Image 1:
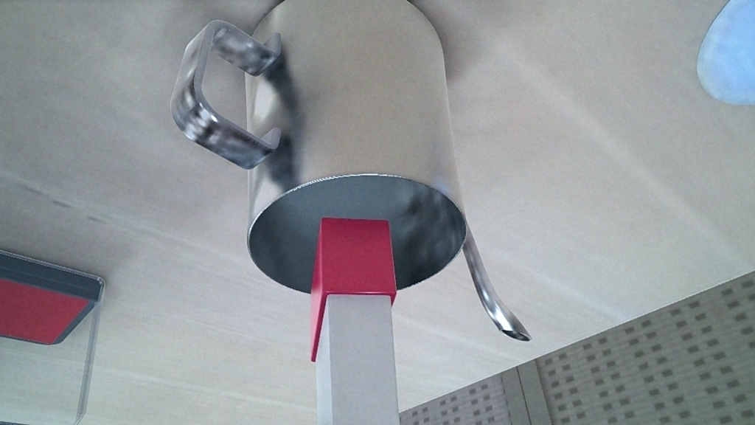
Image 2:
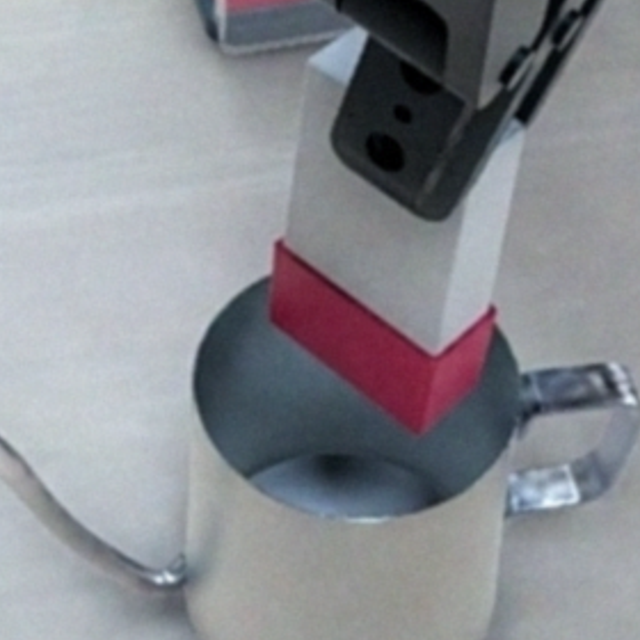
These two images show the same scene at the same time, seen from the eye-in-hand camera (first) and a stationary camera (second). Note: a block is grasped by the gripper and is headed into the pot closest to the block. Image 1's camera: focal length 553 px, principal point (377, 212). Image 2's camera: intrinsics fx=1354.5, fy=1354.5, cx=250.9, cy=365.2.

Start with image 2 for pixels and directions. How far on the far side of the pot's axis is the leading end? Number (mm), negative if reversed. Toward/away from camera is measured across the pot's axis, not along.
3
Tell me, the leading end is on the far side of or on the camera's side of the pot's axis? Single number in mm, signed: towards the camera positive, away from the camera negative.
-3
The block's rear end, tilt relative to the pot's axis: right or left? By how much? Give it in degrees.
right, 2.3°
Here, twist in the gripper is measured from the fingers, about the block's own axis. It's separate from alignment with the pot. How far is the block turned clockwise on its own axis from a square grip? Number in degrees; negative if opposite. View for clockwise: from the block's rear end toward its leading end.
9.1
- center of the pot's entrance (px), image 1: (358, 244)
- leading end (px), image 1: (346, 260)
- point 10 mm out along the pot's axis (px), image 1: (361, 274)
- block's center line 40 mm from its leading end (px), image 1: (353, 399)
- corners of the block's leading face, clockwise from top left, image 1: (321, 216), (389, 219), (367, 295), (310, 294)
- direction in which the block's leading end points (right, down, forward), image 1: [-0.07, -0.77, 0.63]
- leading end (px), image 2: (371, 351)
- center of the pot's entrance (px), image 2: (356, 379)
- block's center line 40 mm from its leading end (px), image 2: (395, 205)
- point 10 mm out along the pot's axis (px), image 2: (359, 347)
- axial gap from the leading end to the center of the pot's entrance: 5 mm
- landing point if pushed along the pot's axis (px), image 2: (369, 368)
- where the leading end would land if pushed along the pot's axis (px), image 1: (345, 244)
